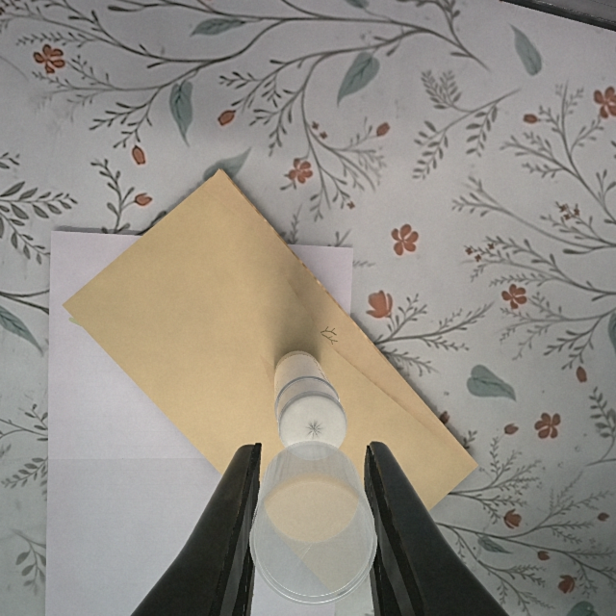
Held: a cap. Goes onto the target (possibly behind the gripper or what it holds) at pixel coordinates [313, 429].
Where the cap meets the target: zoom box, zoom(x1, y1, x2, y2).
zoom(160, 360, 400, 600)
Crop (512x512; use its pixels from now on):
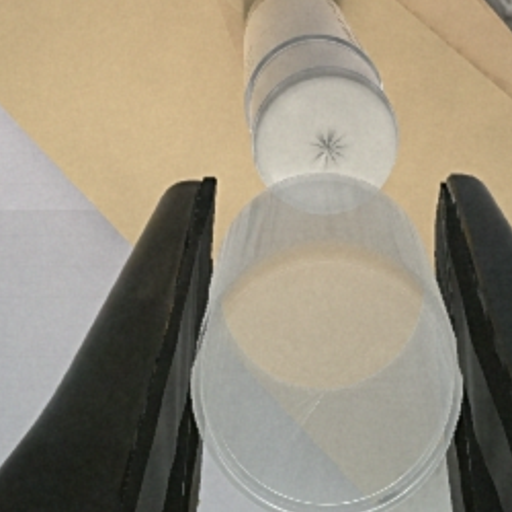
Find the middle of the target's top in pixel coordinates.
(328, 148)
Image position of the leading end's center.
(322, 282)
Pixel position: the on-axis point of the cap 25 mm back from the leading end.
(327, 387)
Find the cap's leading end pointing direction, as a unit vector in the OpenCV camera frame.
[-0.01, 0.06, 1.00]
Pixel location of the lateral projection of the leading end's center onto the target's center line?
(352, 231)
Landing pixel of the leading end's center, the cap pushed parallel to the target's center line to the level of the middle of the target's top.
(304, 188)
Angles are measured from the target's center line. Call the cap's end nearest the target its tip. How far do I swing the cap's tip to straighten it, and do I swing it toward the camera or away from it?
7°, toward the camera
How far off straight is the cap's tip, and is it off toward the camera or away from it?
7°, away from the camera
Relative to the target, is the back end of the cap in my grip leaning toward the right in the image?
No
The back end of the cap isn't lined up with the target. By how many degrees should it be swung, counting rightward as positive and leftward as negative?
+3°
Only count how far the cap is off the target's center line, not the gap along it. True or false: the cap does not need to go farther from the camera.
True
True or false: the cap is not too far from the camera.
False
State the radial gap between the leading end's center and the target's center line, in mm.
7 mm
